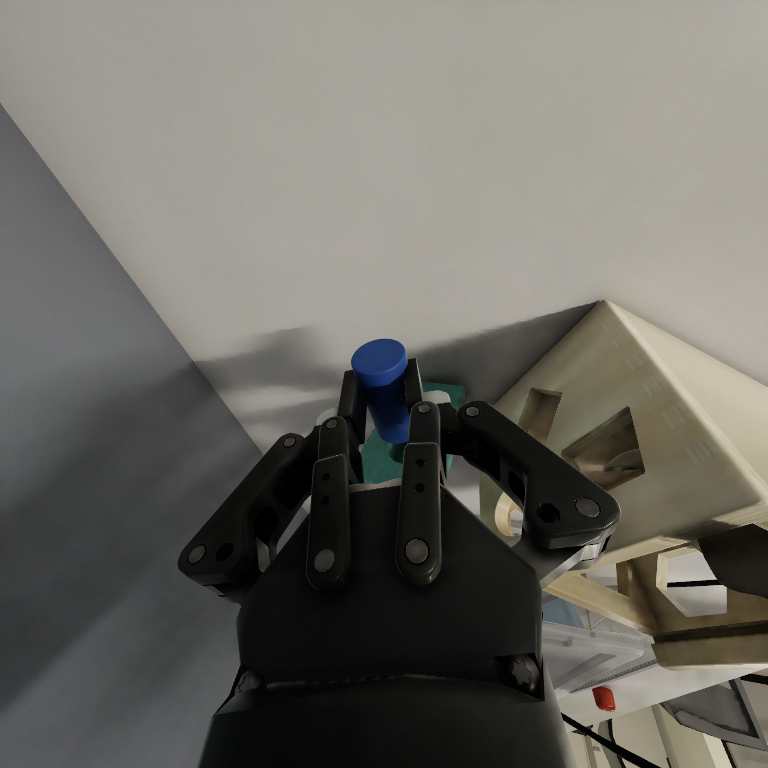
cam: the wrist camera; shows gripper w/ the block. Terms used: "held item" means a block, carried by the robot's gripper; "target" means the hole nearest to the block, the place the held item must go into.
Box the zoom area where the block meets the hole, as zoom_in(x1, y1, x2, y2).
zoom_in(310, 320, 510, 520)
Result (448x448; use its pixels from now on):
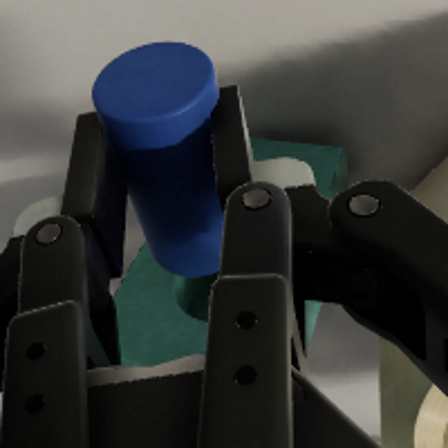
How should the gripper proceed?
Swing the block's rear end 5° farther from the camera, pivoting on its leading end. Move the block 2.8 mm right. Then guide it straight in.
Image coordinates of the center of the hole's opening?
(221, 281)
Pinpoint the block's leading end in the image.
(198, 236)
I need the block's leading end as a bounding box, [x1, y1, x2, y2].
[149, 197, 248, 278]
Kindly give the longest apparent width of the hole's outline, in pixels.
98 px
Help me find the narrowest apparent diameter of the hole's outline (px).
77 px
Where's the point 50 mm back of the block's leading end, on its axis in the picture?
(160, 109)
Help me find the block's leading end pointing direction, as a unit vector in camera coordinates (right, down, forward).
[0.21, 0.71, 0.67]
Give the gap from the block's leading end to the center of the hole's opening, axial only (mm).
21.8 mm
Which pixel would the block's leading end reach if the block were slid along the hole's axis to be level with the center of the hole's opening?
(212, 283)
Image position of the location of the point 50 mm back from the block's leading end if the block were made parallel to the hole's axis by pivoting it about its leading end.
(158, 99)
